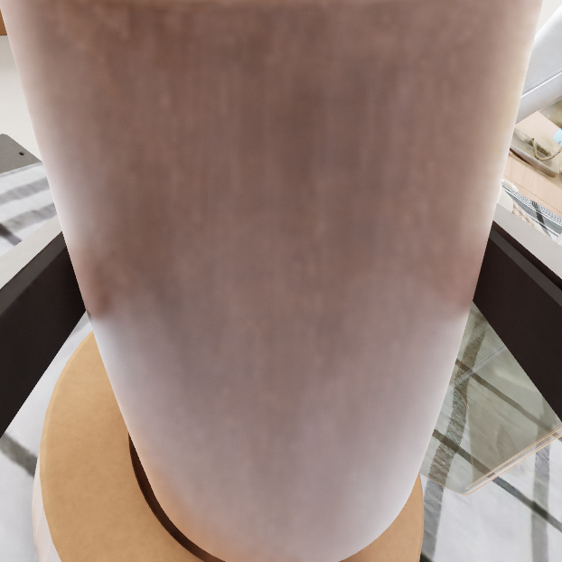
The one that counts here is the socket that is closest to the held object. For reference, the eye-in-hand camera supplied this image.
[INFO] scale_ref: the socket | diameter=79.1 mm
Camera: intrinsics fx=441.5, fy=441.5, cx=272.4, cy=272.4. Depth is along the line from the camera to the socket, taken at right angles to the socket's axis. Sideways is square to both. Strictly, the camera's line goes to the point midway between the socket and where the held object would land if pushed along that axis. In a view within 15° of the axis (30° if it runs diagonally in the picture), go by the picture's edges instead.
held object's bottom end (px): (281, 414)
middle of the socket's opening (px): (258, 428)
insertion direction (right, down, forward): [-0.40, 0.67, 0.63]
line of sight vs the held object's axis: 29°
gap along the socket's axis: 19.1 mm
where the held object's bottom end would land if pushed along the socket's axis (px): (255, 443)

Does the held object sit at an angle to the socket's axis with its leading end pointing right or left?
right

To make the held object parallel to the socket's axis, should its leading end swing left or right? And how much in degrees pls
left, 20°

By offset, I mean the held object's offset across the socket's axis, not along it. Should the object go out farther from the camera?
Yes

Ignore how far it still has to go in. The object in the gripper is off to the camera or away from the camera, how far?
To the camera, 4.6 mm.
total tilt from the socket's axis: 25°
